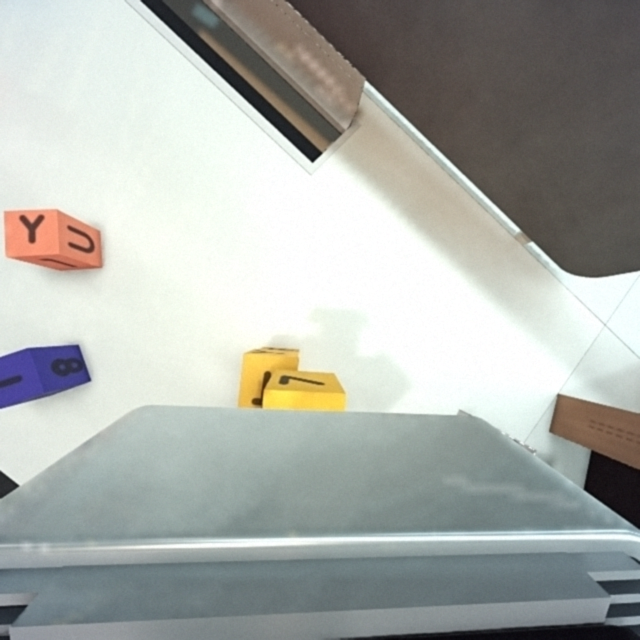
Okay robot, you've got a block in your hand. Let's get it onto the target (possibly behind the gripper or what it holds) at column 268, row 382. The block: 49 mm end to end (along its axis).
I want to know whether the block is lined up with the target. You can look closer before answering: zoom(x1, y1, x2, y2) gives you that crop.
zoom(170, 300, 360, 490)
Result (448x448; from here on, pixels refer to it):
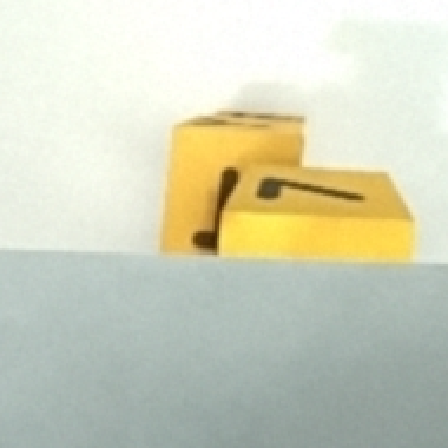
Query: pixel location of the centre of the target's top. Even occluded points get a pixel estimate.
[232, 195]
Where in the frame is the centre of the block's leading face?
[313, 237]
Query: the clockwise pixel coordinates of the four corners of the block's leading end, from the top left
[248, 163], [388, 171], [377, 310], [236, 305]
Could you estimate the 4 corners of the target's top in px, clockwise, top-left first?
[173, 124], [303, 135], [291, 265], [158, 258]
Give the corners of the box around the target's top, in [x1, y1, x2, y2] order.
[158, 124, 303, 265]
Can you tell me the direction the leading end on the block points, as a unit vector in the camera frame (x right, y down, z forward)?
[-0.08, 0.00, 1.00]
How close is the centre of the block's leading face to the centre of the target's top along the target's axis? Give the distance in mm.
Hard to tell at this size: about 6 to 27 mm. A closer look would help.
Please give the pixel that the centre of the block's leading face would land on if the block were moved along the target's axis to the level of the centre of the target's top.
[312, 222]
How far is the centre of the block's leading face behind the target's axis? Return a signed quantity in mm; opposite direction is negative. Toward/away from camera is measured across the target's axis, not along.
+4.1
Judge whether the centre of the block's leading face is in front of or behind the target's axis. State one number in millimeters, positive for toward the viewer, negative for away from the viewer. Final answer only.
-4.1
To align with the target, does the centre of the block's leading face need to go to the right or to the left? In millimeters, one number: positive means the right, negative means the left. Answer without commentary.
-32.3
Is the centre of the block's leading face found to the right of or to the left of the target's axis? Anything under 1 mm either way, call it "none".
Right
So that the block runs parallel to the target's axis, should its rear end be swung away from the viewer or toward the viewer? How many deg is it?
3° toward
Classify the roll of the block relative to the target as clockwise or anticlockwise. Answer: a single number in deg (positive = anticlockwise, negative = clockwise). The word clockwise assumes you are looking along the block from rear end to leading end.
+1
